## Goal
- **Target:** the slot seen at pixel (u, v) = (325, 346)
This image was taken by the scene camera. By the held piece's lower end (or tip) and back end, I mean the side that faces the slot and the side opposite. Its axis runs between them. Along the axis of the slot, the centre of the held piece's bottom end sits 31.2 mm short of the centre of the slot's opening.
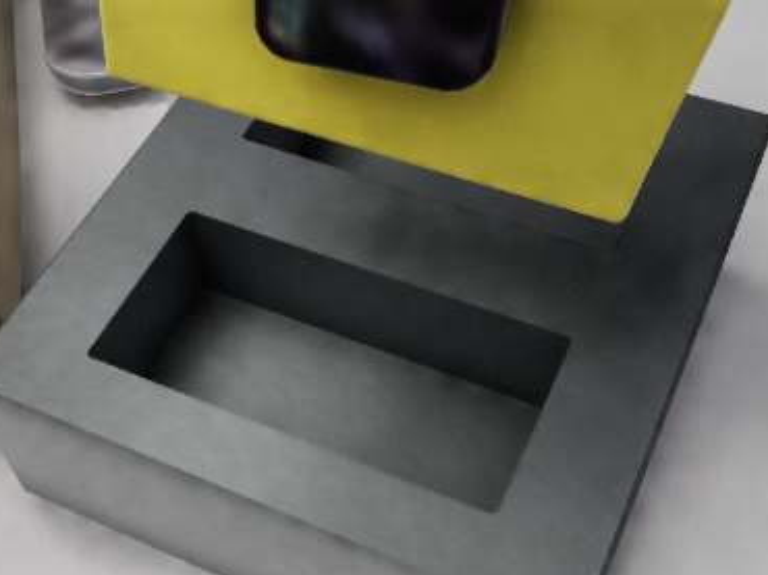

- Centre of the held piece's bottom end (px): (391, 73)
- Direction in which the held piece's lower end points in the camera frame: [-0.06, 0.49, 0.87]
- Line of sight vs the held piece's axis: 54°
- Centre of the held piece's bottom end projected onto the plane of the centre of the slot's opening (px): (382, 262)
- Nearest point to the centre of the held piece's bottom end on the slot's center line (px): (319, 168)

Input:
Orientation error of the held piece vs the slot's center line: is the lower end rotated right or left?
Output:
Left

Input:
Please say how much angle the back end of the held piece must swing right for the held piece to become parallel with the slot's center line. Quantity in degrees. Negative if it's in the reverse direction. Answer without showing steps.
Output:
-7

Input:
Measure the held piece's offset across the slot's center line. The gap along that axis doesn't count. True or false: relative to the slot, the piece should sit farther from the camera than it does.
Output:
False

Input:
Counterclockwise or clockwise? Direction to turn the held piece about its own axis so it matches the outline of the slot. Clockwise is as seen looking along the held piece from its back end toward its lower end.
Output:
Clockwise

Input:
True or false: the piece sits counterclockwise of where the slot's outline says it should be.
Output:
True.

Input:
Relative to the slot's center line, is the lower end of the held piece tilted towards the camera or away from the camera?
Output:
Towards

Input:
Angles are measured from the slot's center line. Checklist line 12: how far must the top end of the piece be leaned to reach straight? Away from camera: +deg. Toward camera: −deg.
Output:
-2°

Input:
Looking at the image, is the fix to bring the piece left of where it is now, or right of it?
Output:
The fix is to bring it left.

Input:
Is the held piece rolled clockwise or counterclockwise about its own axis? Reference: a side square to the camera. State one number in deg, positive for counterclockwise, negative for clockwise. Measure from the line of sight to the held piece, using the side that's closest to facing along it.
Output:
-10
